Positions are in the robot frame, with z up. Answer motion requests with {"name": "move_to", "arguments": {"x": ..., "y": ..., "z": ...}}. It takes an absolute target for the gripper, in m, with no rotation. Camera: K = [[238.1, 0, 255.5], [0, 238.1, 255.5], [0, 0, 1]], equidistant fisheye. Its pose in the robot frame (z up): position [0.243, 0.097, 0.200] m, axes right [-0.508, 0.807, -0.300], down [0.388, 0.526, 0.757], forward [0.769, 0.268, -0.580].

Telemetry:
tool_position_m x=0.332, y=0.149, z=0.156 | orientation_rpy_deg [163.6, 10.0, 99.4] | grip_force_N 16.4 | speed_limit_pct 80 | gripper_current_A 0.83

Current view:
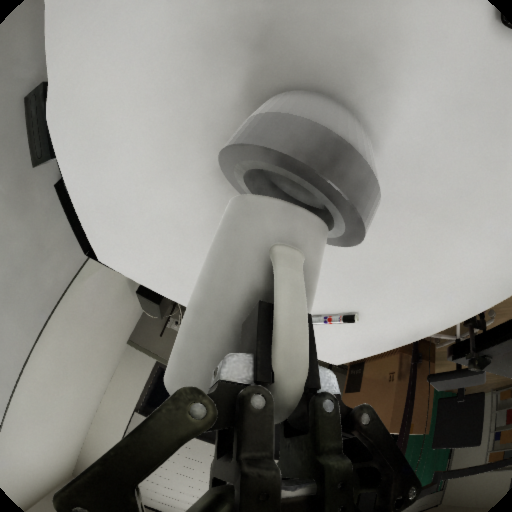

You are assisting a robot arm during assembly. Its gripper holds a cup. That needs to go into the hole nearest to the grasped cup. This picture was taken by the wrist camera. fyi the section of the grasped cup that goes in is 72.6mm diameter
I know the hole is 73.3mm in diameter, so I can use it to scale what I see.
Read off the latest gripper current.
0.83 A
